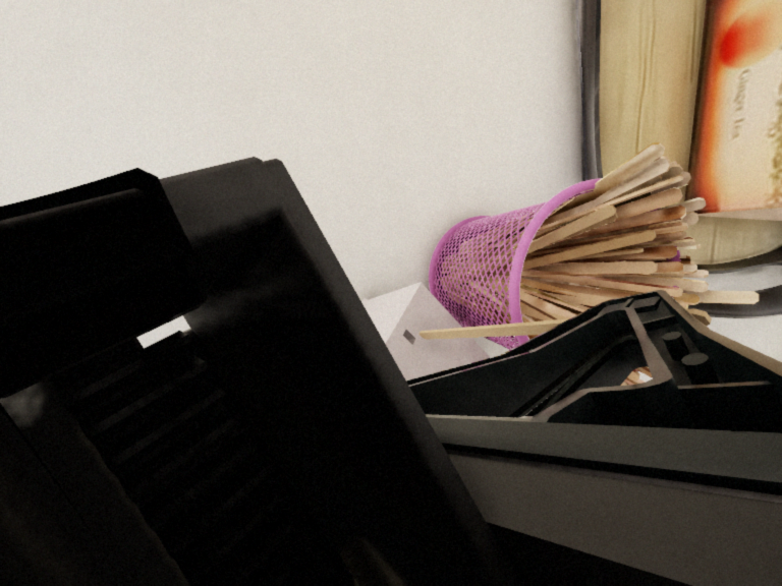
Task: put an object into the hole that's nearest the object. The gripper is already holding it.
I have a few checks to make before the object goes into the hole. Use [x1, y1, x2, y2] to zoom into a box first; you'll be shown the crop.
[370, 280, 480, 390]
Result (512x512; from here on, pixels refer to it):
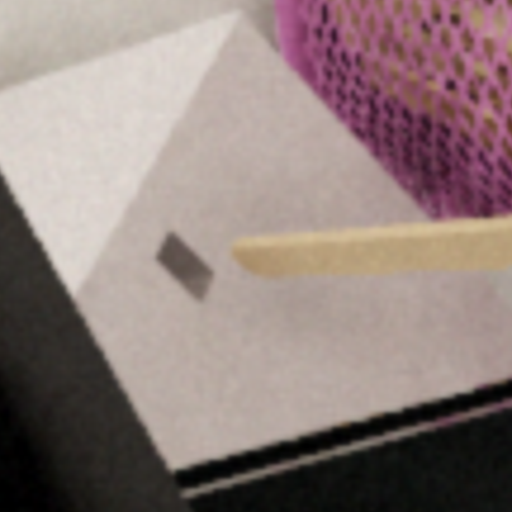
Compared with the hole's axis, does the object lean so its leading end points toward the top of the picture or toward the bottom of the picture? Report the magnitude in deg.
up, 3°
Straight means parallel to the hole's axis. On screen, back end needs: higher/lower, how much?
Higher, 3°
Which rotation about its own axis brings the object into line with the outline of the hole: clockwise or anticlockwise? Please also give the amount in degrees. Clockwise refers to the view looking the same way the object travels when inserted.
Unclear from this view: probably between 11° clockwise and 21° anticlockwise. I'd look again from closer, or from another side.
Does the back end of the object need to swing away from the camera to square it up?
Yes
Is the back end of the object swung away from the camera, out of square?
No
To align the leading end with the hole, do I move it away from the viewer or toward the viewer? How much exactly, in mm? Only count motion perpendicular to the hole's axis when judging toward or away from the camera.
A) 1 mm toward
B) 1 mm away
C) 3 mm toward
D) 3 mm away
C
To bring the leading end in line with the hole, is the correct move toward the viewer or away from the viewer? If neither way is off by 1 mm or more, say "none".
toward
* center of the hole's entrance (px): [185, 266]
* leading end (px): [241, 258]
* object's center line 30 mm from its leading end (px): [432, 247]
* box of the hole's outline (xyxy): [154, 229, 215, 303]
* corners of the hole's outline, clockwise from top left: [170, 229], [215, 274], [200, 303], [154, 258]
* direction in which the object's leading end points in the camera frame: [-0.46, 0.13, 0.88]
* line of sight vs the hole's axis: 40°
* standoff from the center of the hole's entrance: 6 mm
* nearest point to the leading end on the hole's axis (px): [221, 260]
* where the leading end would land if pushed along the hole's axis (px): [205, 265]
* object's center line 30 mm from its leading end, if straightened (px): [475, 217]
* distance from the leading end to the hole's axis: 3 mm
